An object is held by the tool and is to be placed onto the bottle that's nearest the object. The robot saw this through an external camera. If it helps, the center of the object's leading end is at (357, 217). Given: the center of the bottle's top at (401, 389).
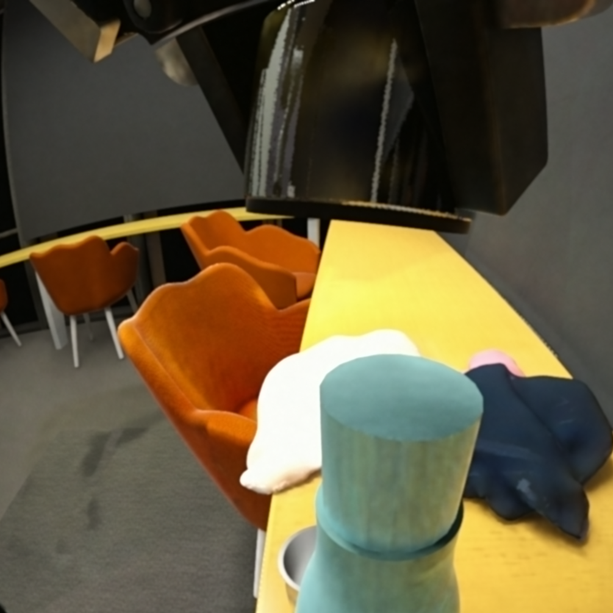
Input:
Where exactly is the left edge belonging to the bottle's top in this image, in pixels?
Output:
(318, 384)

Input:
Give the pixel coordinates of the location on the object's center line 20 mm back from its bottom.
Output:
(373, 103)

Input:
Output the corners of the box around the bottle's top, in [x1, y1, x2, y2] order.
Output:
[318, 353, 483, 438]

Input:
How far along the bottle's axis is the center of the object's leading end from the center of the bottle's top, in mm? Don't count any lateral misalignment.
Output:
32.0 mm

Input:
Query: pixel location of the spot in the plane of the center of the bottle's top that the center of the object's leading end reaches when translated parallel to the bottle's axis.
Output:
(353, 383)

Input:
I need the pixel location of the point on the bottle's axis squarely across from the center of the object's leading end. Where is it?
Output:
(416, 221)

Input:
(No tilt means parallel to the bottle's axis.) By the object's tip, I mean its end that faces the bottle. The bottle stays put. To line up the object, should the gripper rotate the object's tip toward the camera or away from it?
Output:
Rotate the tip 4° away from the camera.

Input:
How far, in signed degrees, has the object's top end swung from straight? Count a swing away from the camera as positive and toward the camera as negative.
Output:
+4°

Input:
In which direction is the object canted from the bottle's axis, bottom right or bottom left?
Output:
left

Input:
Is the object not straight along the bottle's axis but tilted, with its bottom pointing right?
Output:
no

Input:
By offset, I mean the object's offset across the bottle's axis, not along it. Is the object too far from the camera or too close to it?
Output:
Too far from the camera, by 1.1 mm.

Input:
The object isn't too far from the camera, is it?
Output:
Yes, it is.
